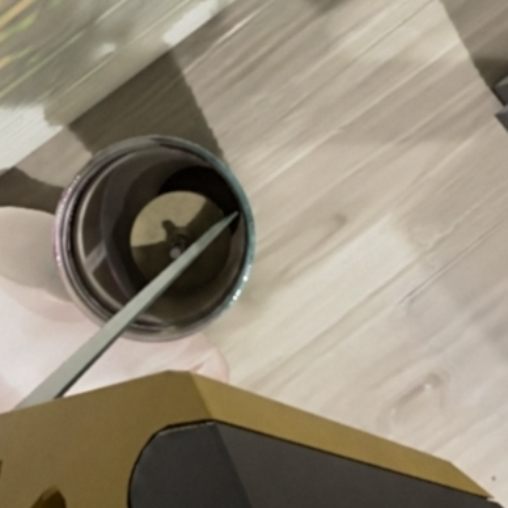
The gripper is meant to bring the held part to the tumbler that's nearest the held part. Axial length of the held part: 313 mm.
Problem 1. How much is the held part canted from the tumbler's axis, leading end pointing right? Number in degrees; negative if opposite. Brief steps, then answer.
Leading end at (227, 218)
50 mm back along its center line: (214, 231)
If it were straight, that would be at (215, 230)
The difference has a component of 1.3 px left
At about 2.66 px/mm, that's 1.3 / 2.66 = 0.5 mm
Its rear end leans asin(0.5 / 50) = 1° that way, so its leading end points right
Final answer: 1
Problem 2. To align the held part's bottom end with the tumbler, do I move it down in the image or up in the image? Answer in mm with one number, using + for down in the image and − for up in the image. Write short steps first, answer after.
Leading end at (227, 218), tumbler at (152, 238)
Gap along the axis ≈ 4.0 mm
Pushed straight in, it lands at (228, 217)
Its miss has a component of 21.4 px up in the image
Scale that way ≈ 2.24 px/mm
Offset = 21.4 / 2.24 = 9.6 mm
Final answer: 9.6
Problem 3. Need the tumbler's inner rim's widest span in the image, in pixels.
197 px
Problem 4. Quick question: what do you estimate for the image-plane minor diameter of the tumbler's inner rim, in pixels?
191 px
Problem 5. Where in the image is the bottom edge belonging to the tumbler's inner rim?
(151, 338)
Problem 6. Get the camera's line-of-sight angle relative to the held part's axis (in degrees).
8°
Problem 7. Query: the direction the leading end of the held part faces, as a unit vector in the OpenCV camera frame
[0.07, 0.08, 0.99]
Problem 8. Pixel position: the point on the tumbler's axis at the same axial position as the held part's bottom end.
(150, 239)
